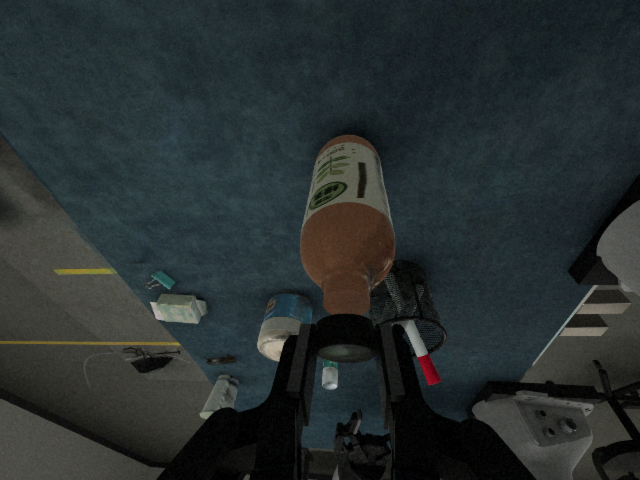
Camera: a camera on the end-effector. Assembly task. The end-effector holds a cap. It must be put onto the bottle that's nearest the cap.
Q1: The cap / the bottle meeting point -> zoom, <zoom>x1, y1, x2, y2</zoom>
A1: <zoom>270, 240, 400, 370</zoom>
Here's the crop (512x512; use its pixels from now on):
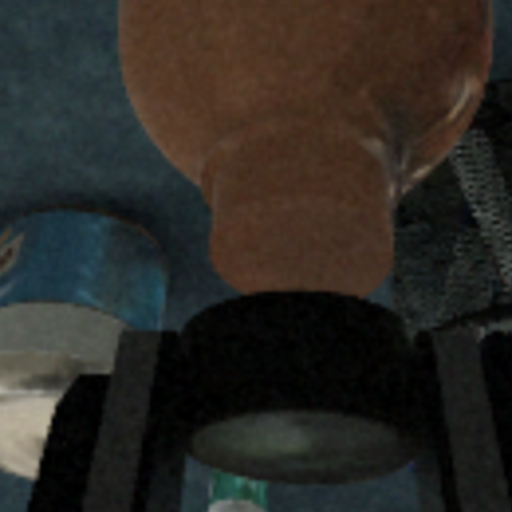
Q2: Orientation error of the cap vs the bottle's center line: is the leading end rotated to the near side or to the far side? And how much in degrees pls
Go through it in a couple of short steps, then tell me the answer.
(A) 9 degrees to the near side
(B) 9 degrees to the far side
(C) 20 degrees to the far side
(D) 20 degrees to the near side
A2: Leading end at (297, 336)
10 mm back along its center line: (296, 413)
If it were straight, that would be at (296, 408)
The difference has a component of 6.5 px to the far side
At about 4.27 px/mm, that's 6.5 / 4.27 = 1.5 mm
Its tail end leans asin(1.5 / 10) = 9° that way, so its leading end points to the near side
Answer: A
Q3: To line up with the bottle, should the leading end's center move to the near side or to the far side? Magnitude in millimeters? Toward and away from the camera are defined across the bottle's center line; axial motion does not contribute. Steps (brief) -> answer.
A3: Leading end at (297, 336), bottle at (301, 256)
Gap along the axis ≈ 14.6 mm
Pushed straight on, it lands at (298, 243)
Its miss has a component of 12.7 px to the near side
Scale that way ≈ 4.42 px/mm
Offset = 12.7 / 4.42 = 2.9 mm
Answer: 2.9 mm to the far side
